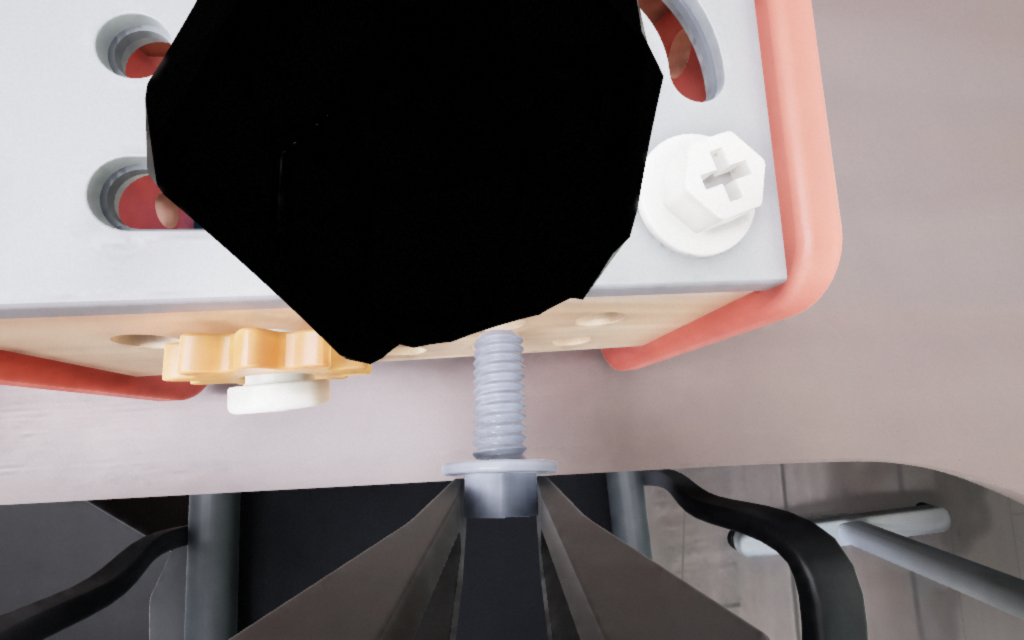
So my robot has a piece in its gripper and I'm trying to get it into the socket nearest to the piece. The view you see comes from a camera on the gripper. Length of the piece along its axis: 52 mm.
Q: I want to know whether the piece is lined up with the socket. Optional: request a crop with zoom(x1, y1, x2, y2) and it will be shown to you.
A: zoom(350, 210, 640, 500)
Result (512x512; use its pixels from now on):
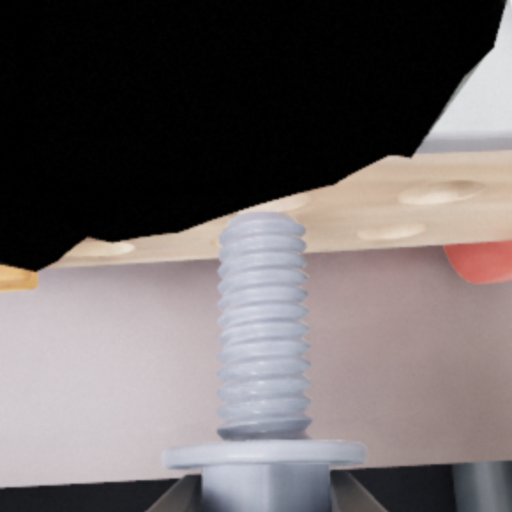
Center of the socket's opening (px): [264, 202]
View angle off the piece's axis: 70°
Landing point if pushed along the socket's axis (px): [262, 197]
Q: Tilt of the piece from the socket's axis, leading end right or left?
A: Right
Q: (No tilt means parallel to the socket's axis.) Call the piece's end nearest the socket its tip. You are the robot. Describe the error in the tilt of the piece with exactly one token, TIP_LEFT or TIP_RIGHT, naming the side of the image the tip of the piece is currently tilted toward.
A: TIP_RIGHT
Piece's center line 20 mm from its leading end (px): [266, 332]
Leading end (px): [264, 223]
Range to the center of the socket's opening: 13.7 cm
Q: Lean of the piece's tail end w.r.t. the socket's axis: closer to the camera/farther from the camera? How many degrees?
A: 7° closer
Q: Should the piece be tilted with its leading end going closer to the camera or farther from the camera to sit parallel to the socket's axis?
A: Closer
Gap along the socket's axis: 4.9 mm
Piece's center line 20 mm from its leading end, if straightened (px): [273, 334]
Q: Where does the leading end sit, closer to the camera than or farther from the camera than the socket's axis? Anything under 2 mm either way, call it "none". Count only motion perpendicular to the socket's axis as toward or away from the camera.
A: Closer
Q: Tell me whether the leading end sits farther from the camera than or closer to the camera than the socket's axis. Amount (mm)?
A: 3.9 mm closer
